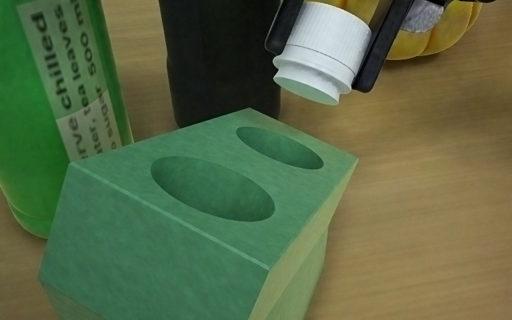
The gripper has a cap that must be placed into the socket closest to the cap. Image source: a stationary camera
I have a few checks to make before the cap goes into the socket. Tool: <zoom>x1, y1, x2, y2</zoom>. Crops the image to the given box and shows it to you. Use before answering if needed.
<zoom>200, 0, 420, 220</zoom>
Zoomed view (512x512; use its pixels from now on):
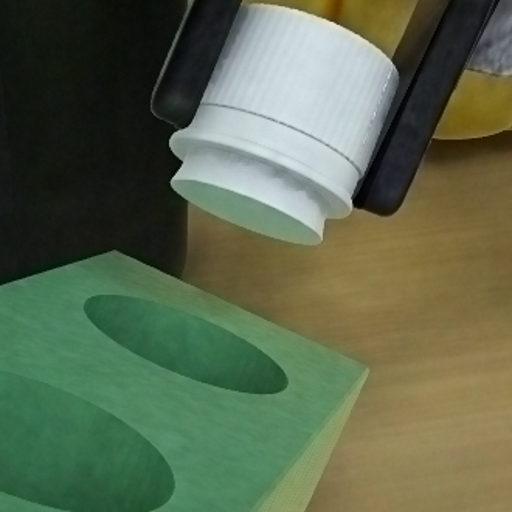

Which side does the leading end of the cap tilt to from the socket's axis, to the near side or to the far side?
Near side

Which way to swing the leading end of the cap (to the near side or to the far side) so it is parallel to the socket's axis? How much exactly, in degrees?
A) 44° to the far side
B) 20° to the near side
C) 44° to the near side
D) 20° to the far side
D

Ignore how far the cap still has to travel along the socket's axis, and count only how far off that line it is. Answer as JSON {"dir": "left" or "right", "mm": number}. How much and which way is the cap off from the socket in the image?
{"dir": "right", "mm": 0.9}

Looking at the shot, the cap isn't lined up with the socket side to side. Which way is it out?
Right

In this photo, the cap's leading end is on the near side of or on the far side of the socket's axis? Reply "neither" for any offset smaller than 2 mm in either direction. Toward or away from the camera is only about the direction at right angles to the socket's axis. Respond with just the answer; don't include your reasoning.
Far side

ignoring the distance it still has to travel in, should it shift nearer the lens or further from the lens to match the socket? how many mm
nearer the lens, 11.7 mm
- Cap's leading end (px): [245, 213]
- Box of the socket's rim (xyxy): [84, 294, 288, 394]
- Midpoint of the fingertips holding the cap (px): [262, 161]
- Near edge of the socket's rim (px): [173, 372]
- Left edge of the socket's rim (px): [85, 300]
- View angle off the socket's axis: 74°
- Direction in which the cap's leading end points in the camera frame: [-0.38, 0.93, -0.03]
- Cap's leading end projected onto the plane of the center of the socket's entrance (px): [198, 325]
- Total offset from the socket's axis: 11.7 mm
